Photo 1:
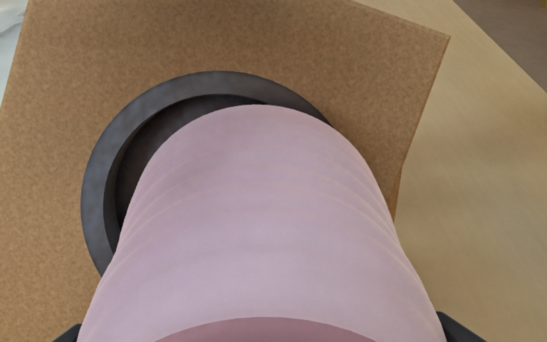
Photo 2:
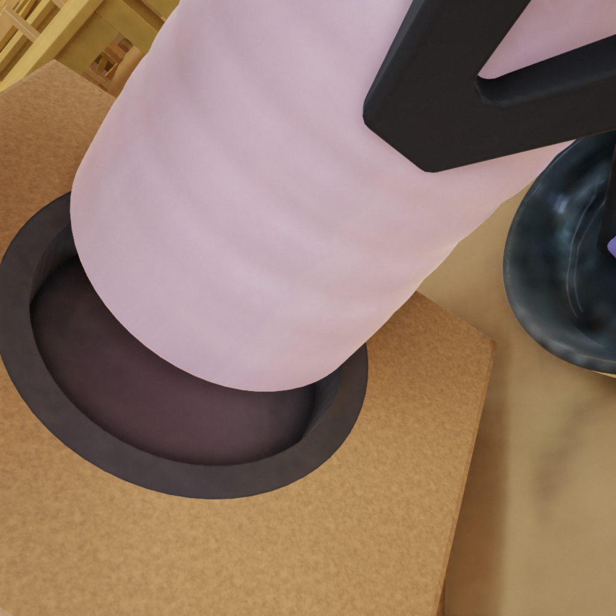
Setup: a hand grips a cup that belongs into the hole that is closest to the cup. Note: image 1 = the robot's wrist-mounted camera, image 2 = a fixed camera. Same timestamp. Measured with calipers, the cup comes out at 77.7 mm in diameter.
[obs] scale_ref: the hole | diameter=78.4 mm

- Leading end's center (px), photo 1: [257, 227]
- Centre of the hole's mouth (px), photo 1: [221, 211]
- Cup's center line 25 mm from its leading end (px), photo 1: [256, 263]
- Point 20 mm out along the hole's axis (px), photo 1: [219, 227]
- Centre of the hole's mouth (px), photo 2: [200, 315]
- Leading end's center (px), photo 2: [232, 245]
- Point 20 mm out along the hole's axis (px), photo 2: [227, 265]
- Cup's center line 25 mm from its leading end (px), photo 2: [284, 181]
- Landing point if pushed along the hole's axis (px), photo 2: [213, 281]
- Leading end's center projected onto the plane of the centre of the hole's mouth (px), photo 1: [256, 215]
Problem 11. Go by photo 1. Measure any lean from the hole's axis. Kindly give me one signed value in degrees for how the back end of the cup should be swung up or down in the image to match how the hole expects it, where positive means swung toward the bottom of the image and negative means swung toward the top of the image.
-8°
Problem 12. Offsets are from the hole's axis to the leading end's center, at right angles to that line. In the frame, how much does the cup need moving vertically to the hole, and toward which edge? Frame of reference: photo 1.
1.5 mm, toward the top edge
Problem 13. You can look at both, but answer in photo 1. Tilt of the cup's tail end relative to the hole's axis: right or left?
Left
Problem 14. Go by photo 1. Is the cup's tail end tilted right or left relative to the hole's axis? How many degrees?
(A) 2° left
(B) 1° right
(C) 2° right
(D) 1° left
A
